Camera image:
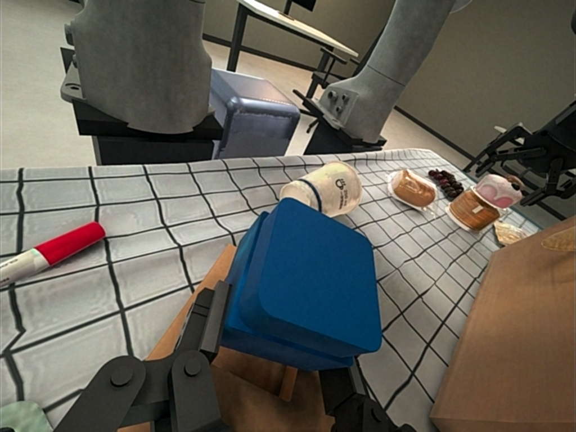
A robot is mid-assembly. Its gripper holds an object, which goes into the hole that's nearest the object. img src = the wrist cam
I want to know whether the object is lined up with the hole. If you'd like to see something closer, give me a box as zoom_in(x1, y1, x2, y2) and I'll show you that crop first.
zoom_in(70, 102, 400, 432)
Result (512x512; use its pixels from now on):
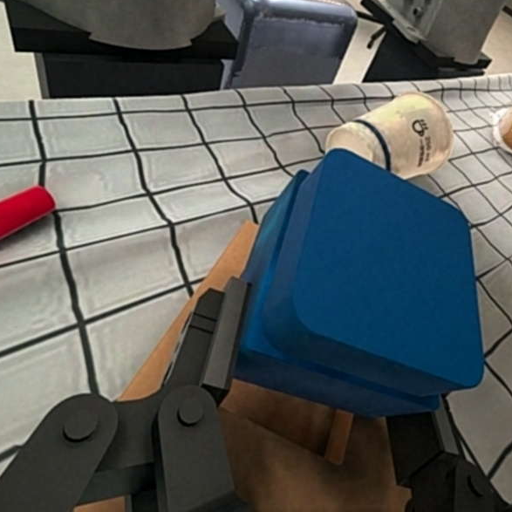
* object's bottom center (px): (314,307)
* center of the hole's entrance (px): (293,338)
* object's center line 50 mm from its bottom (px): (386,262)
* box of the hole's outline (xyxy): [173, 246, 377, 466]
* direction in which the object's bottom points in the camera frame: [-0.49, 0.52, 0.70]
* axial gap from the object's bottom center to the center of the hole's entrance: 15.7 mm
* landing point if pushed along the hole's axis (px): (302,324)
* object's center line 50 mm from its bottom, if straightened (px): (366,235)
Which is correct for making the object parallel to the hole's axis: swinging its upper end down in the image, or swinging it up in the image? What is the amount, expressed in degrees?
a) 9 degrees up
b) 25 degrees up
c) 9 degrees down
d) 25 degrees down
a
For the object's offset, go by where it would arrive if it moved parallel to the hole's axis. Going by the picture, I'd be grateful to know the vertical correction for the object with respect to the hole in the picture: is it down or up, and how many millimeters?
Down, 6.8 mm
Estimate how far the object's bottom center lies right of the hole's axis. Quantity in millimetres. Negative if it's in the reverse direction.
3.4
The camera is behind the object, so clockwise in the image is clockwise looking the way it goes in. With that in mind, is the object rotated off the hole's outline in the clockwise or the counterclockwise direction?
It's rotated off in the counterclockwise direction.
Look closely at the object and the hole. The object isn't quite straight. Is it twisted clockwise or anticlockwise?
anticlockwise
